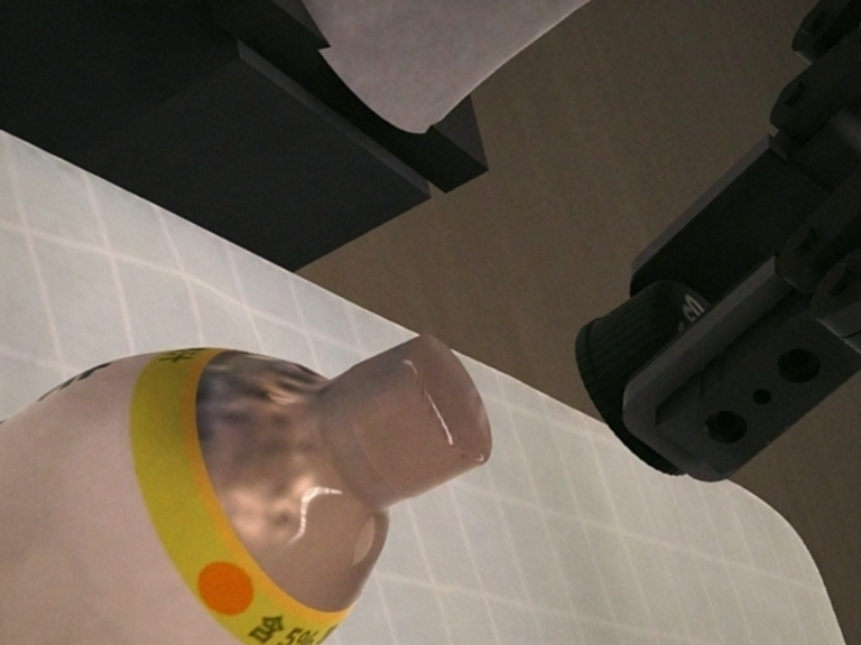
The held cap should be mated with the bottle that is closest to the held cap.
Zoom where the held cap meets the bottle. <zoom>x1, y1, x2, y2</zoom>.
<zoom>260, 205, 700, 645</zoom>
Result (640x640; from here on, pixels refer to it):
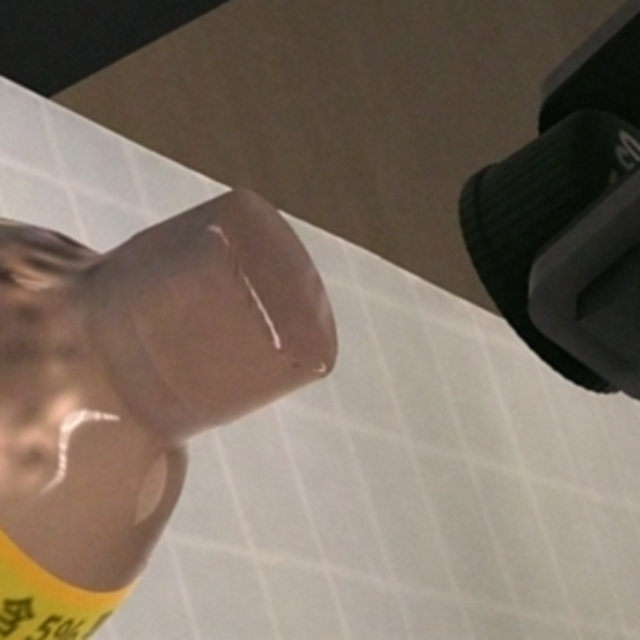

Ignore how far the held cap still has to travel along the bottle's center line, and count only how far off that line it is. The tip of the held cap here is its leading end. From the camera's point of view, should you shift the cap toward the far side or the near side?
The near side

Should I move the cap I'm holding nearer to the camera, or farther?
I should move it nearer.

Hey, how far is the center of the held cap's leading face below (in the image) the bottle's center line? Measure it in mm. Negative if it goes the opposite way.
+13.8

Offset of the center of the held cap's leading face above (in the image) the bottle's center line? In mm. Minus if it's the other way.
-13.8

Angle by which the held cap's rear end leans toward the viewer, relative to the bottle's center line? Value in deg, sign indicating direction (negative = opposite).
+5.7

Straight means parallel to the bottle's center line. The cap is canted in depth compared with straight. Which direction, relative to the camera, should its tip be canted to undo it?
Toward the camera

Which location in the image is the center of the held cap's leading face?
[546, 283]

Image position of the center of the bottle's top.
[279, 282]

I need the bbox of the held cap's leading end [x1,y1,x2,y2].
[456, 174, 633, 396]

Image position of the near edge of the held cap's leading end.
[497, 311]

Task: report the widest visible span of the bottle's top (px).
209

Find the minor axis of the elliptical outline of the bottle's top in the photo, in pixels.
81

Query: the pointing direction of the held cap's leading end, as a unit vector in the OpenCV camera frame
[-0.70, 0.55, 0.46]

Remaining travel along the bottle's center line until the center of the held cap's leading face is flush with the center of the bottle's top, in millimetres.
27.8 mm

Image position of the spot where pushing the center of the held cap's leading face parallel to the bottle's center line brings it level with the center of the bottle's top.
[347, 378]

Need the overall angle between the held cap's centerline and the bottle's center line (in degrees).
10.7
